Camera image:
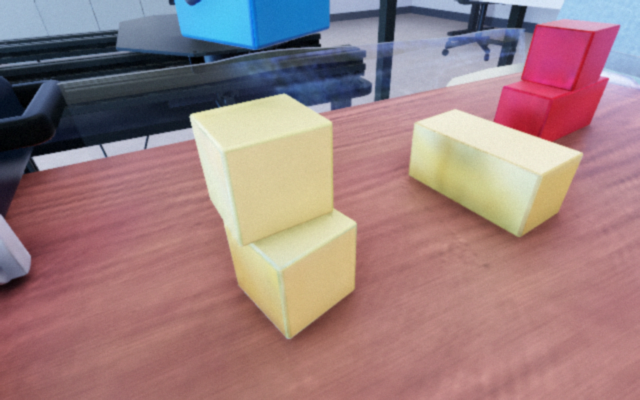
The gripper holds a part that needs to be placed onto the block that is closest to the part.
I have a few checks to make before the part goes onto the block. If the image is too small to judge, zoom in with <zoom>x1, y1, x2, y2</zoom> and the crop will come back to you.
<zoom>100, 0, 370, 270</zoom>
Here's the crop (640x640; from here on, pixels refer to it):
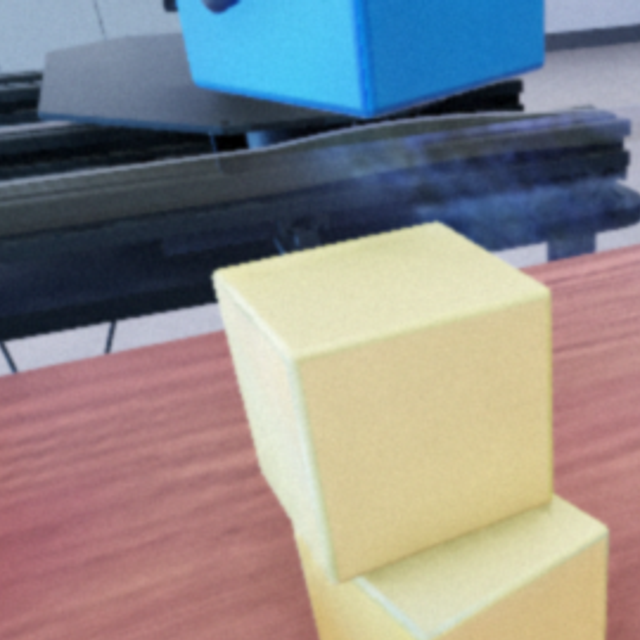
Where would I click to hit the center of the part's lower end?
(373, 78)
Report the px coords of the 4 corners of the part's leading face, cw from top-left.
(189, 87), (375, 47), (548, 70), (370, 122)
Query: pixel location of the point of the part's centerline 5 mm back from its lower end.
(368, 30)
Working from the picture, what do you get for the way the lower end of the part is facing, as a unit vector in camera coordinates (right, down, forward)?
[0.01, 0.81, 0.59]
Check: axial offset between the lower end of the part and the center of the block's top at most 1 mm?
no
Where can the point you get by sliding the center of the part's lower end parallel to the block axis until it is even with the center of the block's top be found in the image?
(392, 236)
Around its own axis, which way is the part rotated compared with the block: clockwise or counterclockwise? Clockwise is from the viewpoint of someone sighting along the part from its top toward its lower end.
counterclockwise
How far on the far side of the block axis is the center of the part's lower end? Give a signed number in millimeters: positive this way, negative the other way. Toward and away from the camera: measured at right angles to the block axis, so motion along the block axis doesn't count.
+13.8
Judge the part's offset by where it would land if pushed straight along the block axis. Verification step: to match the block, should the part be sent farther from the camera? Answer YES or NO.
NO
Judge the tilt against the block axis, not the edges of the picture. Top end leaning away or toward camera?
toward
